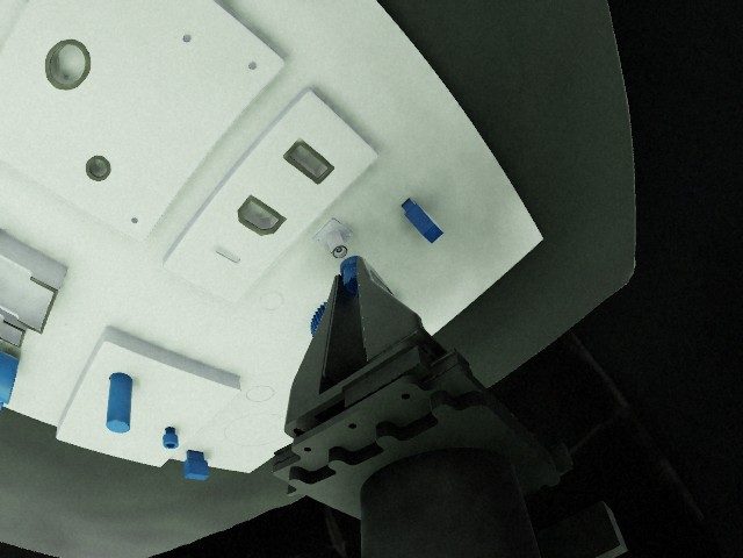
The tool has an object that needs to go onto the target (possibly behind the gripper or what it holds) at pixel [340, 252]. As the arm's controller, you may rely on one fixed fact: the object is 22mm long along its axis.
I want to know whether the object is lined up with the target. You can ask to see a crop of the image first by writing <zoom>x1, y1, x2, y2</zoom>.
<zoom>300, 200, 420, 320</zoom>
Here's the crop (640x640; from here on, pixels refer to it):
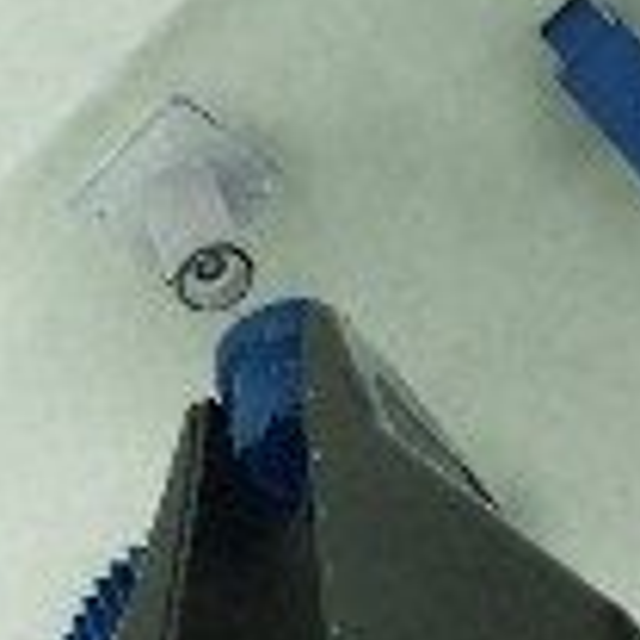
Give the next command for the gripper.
Swing the object's rear end 7° to the right and 2° further from the camera, pivoting on its leading end. Move the object 3 mm to the left and 3 mm nearer to the camera. Then slide it straight on.
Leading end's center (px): [286, 355]
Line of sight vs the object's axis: 41°
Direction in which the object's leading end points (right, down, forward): [-0.20, -0.65, 0.73]
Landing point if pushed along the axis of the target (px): [254, 287]
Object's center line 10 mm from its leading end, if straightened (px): [318, 420]
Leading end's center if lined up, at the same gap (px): [246, 348]
